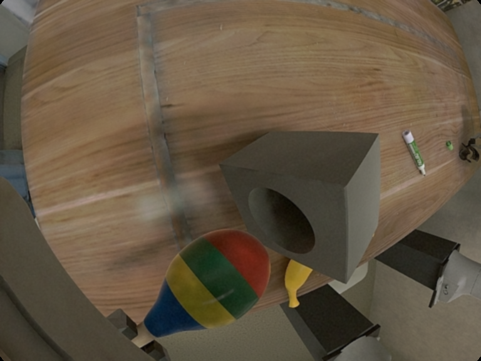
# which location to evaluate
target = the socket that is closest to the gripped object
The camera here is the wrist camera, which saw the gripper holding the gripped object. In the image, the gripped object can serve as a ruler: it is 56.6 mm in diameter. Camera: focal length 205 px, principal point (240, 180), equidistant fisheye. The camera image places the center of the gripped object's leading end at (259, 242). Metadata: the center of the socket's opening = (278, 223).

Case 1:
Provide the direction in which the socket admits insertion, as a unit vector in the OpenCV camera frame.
[0.71, -0.52, 0.47]

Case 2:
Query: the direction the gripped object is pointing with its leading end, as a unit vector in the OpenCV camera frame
[0.73, -0.55, 0.40]

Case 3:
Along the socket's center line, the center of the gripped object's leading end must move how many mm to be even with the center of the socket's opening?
19 mm

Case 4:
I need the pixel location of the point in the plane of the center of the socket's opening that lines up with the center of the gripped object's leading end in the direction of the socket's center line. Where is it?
(277, 224)

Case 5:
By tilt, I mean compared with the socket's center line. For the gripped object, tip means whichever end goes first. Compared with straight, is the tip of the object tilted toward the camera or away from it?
The tip is tilted 5° toward the camera.

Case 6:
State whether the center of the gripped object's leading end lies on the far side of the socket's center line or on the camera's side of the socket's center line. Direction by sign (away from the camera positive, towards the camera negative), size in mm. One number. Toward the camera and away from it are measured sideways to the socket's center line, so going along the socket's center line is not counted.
4
